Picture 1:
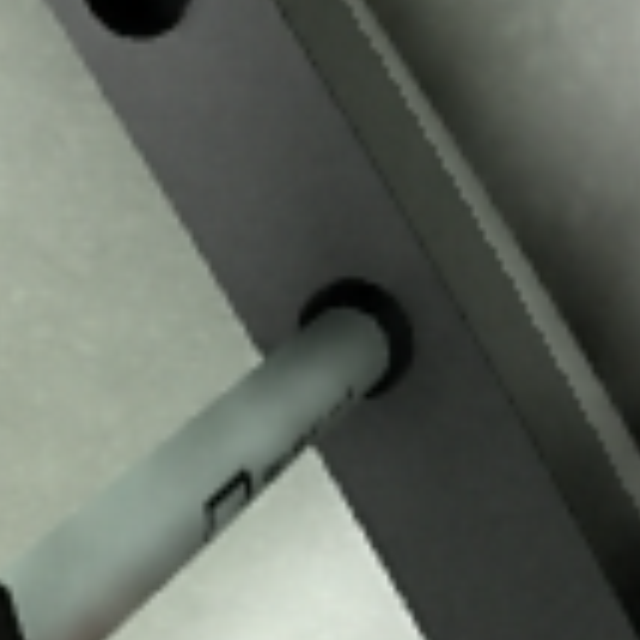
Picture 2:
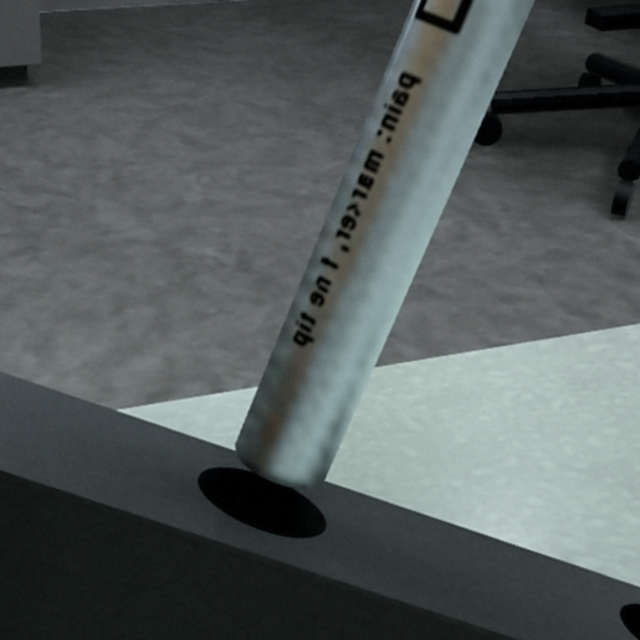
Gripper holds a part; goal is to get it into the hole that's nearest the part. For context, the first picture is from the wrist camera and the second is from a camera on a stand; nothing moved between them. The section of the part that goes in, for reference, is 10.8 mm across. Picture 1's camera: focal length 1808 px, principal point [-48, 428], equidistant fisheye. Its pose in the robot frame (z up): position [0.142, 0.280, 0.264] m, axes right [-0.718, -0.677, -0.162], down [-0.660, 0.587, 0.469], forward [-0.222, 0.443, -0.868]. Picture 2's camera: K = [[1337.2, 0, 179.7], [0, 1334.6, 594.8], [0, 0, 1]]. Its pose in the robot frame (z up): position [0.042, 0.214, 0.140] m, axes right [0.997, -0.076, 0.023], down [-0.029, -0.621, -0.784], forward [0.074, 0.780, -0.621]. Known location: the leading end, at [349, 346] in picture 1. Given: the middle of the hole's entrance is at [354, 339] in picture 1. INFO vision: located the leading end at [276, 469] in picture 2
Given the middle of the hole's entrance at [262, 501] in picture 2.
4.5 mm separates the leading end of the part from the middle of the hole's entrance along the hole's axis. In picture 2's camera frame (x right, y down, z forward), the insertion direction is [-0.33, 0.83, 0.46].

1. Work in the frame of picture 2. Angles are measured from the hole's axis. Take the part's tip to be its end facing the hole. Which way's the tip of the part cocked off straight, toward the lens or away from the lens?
Toward
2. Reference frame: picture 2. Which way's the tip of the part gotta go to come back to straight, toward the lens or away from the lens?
Away
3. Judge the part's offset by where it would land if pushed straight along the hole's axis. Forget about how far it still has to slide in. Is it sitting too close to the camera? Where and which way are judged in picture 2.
Yes
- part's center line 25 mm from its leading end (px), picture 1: [279, 409]
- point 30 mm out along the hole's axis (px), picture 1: [283, 411]
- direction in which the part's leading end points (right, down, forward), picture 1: [0.51, -0.32, 0.80]
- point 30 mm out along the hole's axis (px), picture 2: [365, 253]
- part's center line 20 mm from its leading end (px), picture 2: [346, 303]
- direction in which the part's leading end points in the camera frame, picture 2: [-0.34, 0.84, 0.42]
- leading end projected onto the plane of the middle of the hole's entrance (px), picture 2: [262, 504]
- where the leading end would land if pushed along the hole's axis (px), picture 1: [359, 337]
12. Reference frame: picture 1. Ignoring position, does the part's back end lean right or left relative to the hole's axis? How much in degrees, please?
3° left
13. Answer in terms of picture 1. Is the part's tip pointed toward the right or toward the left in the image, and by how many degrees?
Toward the right, 3°
